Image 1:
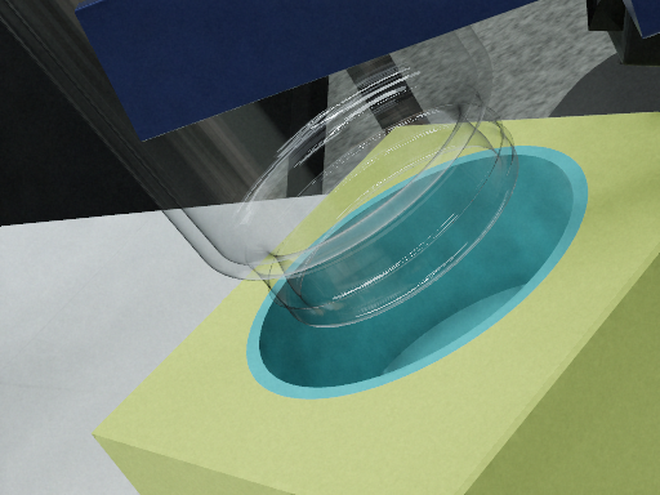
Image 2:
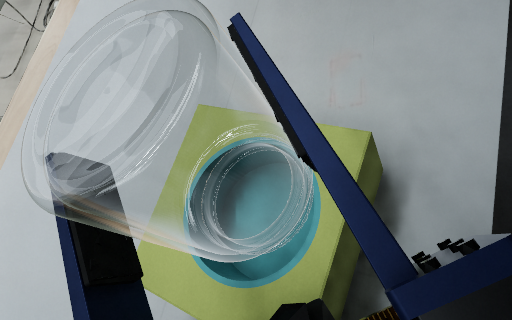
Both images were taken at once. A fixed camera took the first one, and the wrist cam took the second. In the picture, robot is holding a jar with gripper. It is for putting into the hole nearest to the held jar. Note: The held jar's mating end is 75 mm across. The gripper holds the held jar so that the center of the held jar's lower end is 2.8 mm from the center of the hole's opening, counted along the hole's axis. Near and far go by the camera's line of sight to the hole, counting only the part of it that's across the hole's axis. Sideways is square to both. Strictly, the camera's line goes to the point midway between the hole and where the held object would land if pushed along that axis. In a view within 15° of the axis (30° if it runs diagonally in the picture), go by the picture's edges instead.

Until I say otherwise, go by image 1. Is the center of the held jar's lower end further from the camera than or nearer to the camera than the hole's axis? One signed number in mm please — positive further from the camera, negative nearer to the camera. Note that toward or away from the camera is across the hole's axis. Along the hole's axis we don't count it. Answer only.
9.8

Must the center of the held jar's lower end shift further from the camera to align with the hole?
no

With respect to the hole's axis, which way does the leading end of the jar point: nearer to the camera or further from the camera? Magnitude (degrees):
nearer, 1 deg

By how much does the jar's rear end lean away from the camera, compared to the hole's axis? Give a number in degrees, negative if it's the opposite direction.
1

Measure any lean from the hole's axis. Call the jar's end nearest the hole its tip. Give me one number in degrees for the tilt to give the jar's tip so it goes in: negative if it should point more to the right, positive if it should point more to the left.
+5°

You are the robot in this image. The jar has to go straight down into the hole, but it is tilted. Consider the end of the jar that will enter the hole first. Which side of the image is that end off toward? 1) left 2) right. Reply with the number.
2
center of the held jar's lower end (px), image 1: (403, 232)
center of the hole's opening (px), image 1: (410, 263)
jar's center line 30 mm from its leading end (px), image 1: (324, 129)
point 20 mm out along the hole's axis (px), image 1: (364, 191)
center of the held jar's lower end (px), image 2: (259, 196)
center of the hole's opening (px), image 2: (246, 207)
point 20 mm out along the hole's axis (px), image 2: (228, 198)
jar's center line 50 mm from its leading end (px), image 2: (206, 159)
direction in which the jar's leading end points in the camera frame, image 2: [0.45, 0.40, 0.80]
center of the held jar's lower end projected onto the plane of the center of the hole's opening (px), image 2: (261, 198)
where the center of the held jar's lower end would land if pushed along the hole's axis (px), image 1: (409, 241)

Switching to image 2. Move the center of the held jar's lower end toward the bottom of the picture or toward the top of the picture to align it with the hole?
down

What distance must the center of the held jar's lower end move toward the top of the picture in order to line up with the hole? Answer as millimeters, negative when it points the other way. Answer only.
-8.1
